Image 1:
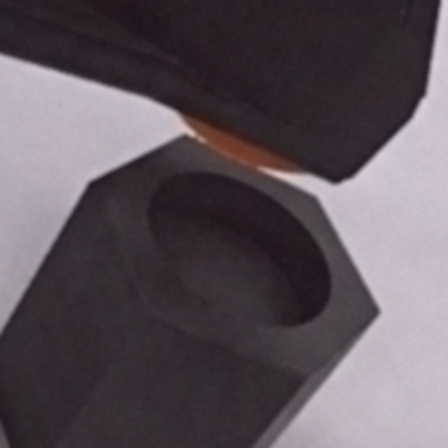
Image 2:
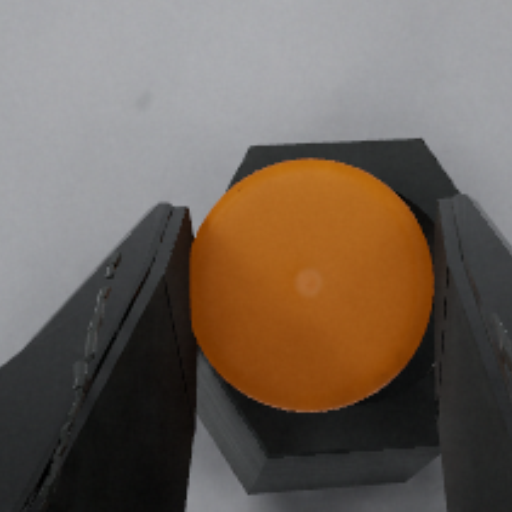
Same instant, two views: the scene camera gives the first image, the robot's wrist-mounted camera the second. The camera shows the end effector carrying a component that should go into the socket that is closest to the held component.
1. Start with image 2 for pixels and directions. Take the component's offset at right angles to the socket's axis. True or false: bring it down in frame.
False

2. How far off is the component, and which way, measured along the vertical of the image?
3 mm toward the bottom

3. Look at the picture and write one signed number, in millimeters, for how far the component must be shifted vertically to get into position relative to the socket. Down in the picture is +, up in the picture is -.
-3 mm

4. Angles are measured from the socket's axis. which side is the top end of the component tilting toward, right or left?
left

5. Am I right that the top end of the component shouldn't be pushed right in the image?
No

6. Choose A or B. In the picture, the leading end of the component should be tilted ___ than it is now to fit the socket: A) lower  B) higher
A

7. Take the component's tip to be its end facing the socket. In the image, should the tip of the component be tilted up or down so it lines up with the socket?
down

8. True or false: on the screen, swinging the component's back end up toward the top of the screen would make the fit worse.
False

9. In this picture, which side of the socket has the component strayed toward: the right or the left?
It has strayed toward the left.
